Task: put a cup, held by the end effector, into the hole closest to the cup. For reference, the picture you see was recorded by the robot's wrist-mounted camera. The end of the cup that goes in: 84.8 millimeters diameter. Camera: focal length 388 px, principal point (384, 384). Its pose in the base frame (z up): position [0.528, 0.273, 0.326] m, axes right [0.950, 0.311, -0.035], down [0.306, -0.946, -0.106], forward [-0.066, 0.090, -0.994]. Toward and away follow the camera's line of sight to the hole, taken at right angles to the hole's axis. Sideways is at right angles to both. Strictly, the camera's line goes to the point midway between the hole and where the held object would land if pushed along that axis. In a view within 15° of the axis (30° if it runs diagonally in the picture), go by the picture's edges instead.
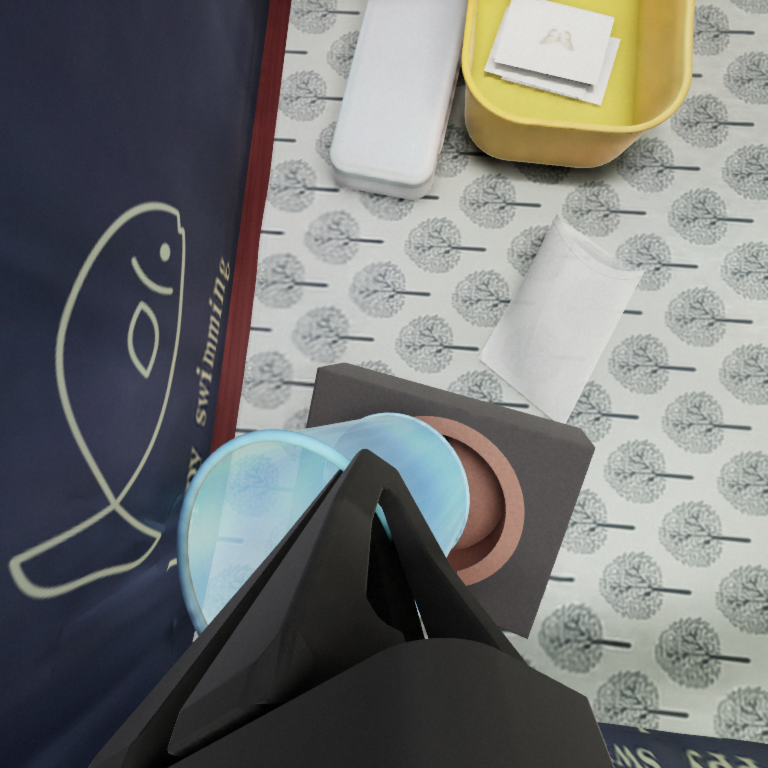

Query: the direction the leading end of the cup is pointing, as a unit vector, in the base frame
[0.30, 0.22, -0.93]

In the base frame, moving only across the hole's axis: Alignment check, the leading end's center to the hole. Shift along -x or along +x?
+x

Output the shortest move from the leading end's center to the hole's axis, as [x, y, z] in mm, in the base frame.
[20.2, -11.3, 0.4]

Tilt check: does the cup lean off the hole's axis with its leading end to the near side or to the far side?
Far side

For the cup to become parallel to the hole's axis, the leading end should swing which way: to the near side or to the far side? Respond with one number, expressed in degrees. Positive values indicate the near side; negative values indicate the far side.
+3

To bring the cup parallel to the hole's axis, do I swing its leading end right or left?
Left

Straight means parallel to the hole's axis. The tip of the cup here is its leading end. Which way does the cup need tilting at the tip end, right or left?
Left

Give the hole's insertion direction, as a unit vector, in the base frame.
[0.19, 0.30, -0.94]

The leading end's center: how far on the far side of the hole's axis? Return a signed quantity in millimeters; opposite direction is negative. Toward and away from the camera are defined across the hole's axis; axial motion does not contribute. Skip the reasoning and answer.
-7

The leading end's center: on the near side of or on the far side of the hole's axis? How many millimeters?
Near side, 7 mm
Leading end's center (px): (391, 489)
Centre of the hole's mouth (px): (429, 503)
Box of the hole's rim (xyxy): [361, 432, 505, 572]
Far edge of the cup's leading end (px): (357, 550)
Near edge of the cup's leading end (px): (429, 424)
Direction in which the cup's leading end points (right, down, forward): [0.39, -0.02, 0.92]
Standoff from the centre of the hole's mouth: 24 mm
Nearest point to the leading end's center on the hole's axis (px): (420, 522)
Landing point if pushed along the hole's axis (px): (403, 474)
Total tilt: 8°
